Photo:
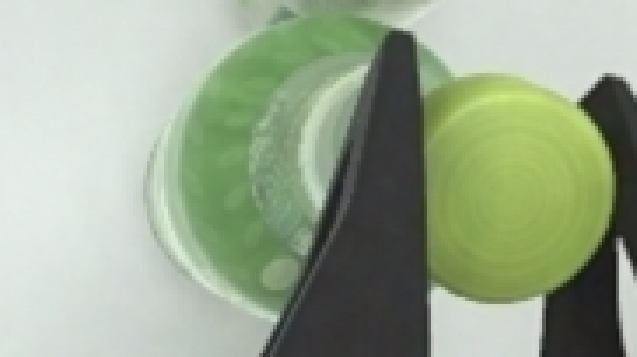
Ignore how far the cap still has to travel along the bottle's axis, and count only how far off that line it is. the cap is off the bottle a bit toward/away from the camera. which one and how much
away, 5.8 mm
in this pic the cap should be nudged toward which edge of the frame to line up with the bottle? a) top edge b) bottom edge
a
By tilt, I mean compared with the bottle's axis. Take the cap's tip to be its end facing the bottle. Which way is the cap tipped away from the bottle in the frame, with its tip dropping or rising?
rising
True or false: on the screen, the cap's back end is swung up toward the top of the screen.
False
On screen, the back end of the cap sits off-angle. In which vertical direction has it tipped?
Down
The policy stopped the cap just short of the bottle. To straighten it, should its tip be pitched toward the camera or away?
Its tip should be pitched toward the camera.
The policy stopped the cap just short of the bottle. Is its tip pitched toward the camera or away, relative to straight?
Its tip is pitched away from the camera.
